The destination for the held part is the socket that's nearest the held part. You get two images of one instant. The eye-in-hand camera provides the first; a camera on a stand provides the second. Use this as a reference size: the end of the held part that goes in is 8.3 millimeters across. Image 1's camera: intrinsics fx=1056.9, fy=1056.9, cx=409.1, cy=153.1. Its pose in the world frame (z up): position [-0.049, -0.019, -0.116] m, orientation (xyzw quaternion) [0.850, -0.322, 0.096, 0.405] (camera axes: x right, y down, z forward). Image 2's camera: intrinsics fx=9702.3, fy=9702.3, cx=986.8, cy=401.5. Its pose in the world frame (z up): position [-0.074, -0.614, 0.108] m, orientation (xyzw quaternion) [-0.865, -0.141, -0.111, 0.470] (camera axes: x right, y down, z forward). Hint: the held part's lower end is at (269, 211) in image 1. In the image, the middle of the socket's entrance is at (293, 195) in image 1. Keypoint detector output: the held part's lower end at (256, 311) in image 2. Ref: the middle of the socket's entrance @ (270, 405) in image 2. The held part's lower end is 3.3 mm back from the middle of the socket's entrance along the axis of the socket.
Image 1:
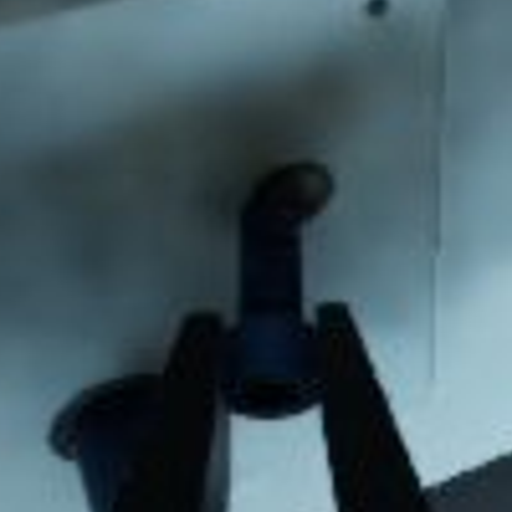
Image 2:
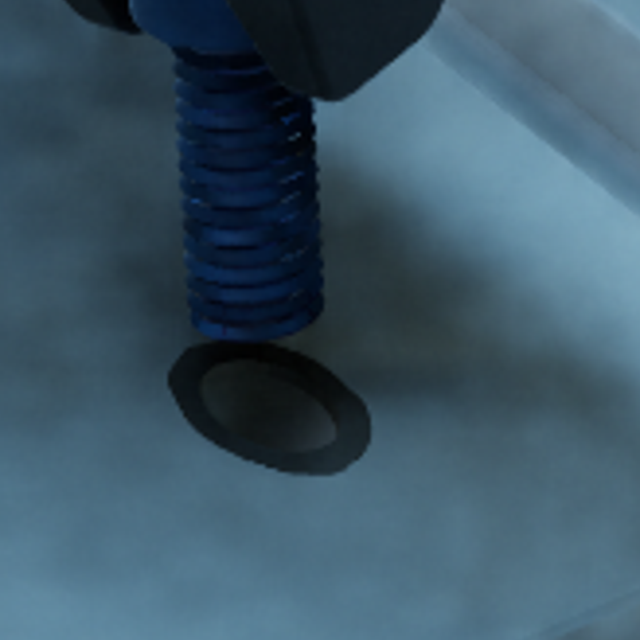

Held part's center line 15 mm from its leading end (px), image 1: (270, 304)
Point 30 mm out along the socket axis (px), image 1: (377, 352)
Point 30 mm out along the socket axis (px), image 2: (416, 5)
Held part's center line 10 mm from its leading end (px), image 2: (247, 162)
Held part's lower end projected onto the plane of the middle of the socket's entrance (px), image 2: (240, 354)
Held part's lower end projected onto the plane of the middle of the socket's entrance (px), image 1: (261, 195)
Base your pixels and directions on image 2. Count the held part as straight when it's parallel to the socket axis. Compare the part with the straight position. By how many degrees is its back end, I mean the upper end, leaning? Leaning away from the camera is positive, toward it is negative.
+4.7°
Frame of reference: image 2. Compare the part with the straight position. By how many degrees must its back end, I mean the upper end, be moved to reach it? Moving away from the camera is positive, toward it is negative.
-4.7°
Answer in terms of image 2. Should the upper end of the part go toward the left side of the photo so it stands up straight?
No
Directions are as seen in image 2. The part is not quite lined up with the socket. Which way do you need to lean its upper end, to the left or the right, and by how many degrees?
To the right, 20.4°
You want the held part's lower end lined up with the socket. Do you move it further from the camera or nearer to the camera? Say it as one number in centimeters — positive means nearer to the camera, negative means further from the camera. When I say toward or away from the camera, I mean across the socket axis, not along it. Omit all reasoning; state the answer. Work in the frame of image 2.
0.41
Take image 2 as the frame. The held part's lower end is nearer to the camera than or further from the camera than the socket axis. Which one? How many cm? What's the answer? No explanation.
0.41 cm further
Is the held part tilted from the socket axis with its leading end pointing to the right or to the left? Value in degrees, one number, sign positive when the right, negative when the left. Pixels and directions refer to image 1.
20.8
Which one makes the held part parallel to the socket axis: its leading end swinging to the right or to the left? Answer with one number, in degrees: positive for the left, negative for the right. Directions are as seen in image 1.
20.8
